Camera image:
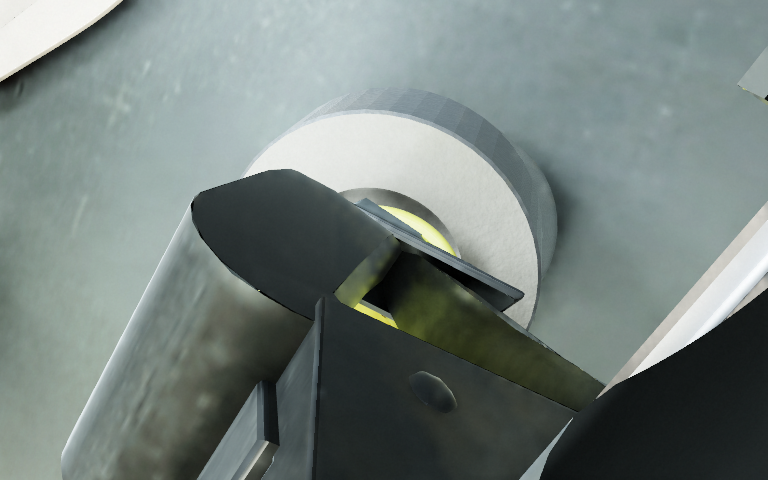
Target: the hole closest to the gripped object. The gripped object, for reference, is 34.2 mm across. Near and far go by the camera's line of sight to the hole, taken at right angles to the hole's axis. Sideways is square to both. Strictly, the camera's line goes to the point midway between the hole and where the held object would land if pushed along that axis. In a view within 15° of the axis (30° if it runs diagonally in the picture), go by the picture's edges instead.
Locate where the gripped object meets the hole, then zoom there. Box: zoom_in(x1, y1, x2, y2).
zoom_in(180, 90, 530, 440)
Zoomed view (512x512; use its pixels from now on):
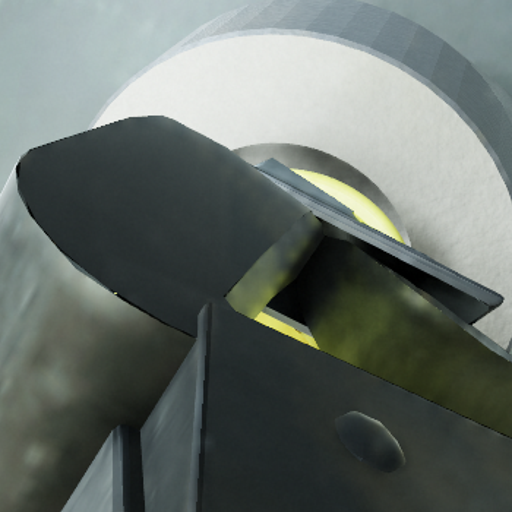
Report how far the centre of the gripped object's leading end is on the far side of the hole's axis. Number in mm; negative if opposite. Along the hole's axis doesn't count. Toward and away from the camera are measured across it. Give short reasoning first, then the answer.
Leading end at [290, 293], hole at [284, 266]
Gap along the axis ≈ 9.2 mm
Pushed straight in, it lands at [304, 265]
Its miss has a component of 10.3 px closer to the camera
Scale that way ≈ 6.35 px/mm
Offset = 10.3 / 6.35 = 1.6 mm
So: -1.6
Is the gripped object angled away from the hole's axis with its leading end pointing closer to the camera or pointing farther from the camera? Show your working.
Leading end at [290, 293]
10 mm back along its center line: [273, 321]
If it were straight, that would be at [273, 328]
The difference has a component of 6.3 px closer to the camera
At about 7.0 px/mm, that's 6.3 / 7.0 = 0.9 mm
Its rear end leans asin(0.9 / 10) = 5° that way, so its leading end points farther from the camera
So: farther
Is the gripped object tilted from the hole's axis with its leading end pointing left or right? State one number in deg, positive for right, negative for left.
3
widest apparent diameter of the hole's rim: 259 px
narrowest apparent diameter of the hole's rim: 229 px
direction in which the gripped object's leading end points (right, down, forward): [0.21, -0.28, 0.94]
